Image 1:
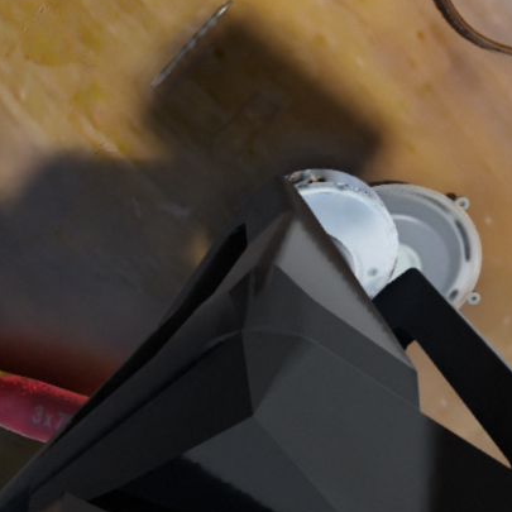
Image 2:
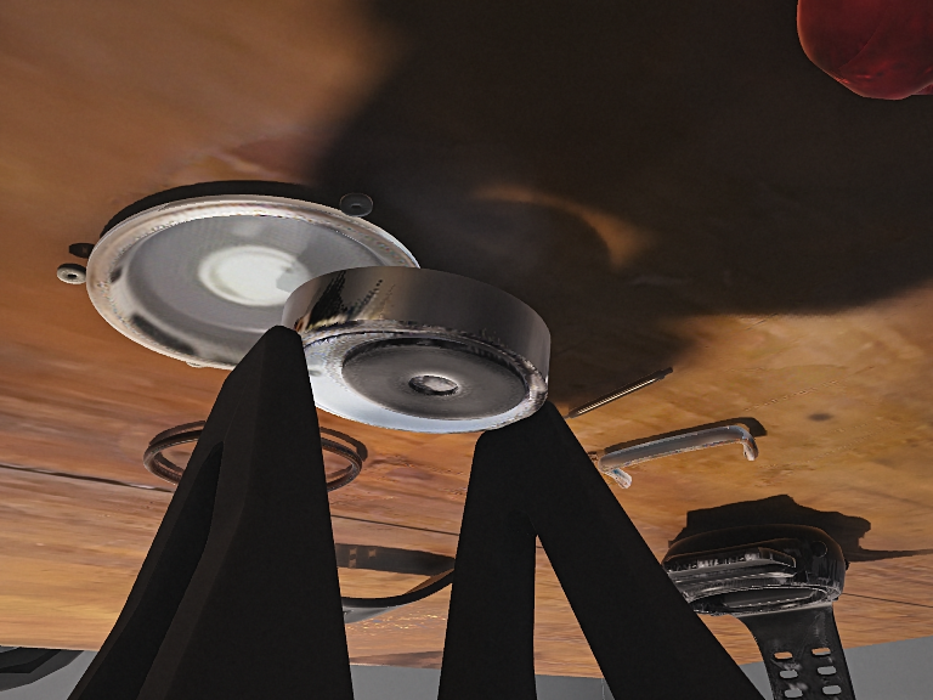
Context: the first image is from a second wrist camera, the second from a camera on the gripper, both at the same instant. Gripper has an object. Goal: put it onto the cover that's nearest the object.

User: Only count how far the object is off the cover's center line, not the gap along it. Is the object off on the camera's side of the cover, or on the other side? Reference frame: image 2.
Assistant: the other side
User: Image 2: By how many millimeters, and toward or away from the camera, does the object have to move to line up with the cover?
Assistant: 5.0 mm toward the camera.
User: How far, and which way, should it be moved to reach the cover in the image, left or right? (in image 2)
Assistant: 20.2 mm left
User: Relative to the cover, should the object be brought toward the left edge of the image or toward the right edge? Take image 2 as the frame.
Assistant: It should be brought toward the left edge.
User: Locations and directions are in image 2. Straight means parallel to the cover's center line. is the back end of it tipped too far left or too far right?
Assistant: left
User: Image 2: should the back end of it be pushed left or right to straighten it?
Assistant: right
